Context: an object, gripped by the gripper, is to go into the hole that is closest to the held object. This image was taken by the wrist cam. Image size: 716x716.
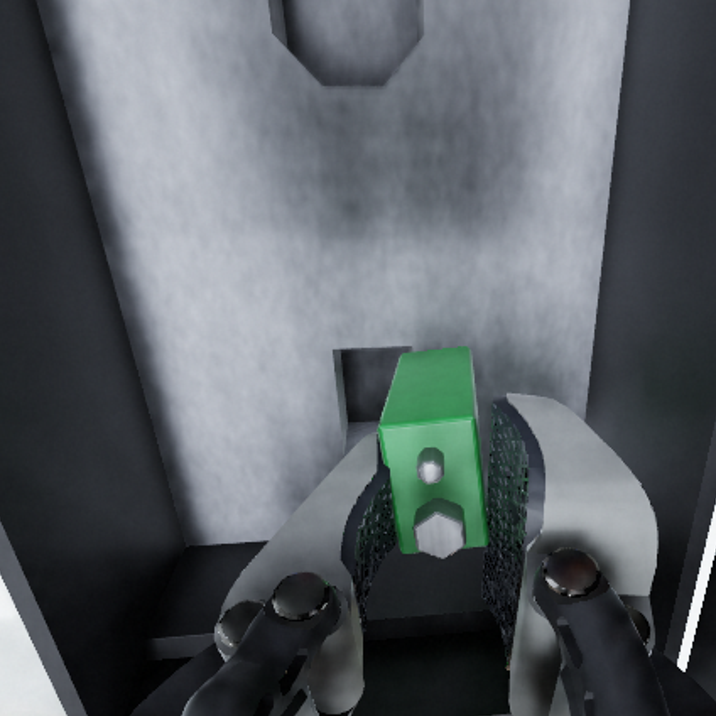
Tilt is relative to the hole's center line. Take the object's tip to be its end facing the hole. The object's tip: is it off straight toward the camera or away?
Away, by 2°.
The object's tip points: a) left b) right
b
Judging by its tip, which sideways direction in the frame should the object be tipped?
Left
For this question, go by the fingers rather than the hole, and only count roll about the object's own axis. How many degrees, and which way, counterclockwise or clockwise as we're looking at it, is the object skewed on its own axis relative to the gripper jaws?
7 degrees counterclockwise
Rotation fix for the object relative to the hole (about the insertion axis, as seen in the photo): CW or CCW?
CW
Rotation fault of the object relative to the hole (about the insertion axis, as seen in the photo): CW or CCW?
CCW
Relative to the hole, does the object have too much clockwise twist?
No.
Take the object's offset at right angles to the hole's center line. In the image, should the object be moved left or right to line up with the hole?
Left
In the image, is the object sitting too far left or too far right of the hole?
Right
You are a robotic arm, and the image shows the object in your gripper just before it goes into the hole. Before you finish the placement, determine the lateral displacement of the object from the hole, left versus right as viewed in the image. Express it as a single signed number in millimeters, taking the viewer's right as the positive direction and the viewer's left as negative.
+17.8 mm
